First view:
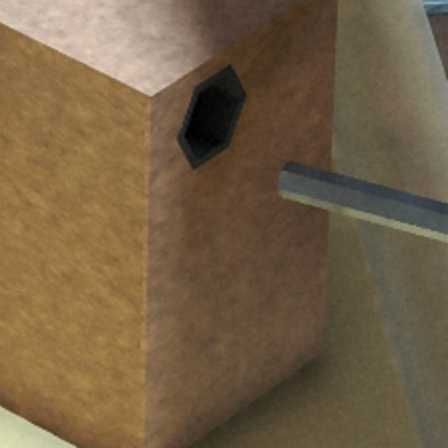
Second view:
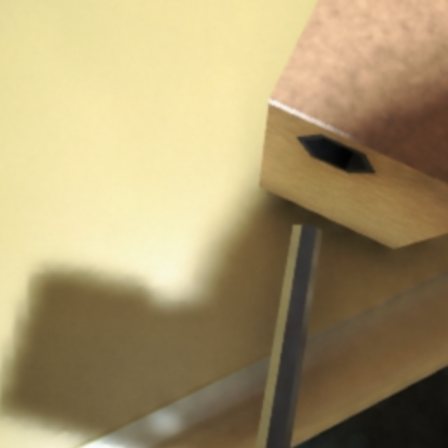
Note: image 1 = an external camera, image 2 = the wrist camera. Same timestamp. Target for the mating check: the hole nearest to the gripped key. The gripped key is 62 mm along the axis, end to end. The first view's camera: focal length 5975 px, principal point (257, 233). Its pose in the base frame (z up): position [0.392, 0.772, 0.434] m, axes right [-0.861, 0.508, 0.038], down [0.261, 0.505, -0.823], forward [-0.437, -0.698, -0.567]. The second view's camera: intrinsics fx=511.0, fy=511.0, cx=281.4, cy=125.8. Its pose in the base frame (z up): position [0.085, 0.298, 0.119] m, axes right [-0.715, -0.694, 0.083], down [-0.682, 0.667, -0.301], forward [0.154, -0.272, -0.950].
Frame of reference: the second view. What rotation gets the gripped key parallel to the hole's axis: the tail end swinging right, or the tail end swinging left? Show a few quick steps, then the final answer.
Leading end at (307, 227)
20 mm back along its center line: (283, 376)
If it were straight, that would be at (248, 364)
The difference has a component of 37.0 px right
At about 7.55 px/mm, that's 37.0 / 7.55 = 4.9 mm
Its tail end leans asin(4.9 / 20) = 14° that way, so its leading end points left
Final answer: left
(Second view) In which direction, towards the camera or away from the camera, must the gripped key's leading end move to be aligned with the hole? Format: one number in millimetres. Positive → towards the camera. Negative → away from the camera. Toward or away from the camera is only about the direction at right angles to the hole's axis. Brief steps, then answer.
The second view: leading end at (307, 227), hole at (335, 155)
The first view: leading end at (285, 178), hole at (212, 117)
Let g be the gap along the axis, d the offset away from the second view's camera, and s the offset to the right in the second view
s ≈ 0.5 mm
In the second view it looks 11.4 mm out along the axis: 0.95 g + 0.3 d = 11.4
In the first view it looks 2.6 mm across the axis (down is positive): 0.71 d - 0.7 s = 2.6
Solving: g = 10.7 mm, d = 4.2 mm
Final answer: 4.2
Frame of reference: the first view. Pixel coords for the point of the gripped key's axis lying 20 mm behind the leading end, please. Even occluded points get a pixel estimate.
(441, 221)
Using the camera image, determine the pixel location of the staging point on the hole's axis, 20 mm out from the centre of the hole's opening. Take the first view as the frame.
(344, 182)
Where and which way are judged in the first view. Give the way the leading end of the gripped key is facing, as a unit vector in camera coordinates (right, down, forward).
[-0.90, -0.25, 0.35]
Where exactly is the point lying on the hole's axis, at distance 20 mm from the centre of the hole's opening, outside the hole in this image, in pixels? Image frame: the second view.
(278, 285)
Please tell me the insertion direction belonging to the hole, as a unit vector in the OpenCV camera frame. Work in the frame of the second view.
[0.41, -0.86, 0.31]
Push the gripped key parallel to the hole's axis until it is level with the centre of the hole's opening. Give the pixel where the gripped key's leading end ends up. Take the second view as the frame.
(335, 163)
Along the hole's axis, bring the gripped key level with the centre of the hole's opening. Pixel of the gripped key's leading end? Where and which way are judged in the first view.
(215, 143)
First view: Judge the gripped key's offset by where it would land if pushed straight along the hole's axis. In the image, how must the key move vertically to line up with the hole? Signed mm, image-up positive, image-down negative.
+2.6 mm
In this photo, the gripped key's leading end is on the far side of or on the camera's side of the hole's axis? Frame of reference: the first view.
far side
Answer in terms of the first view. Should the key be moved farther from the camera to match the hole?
No
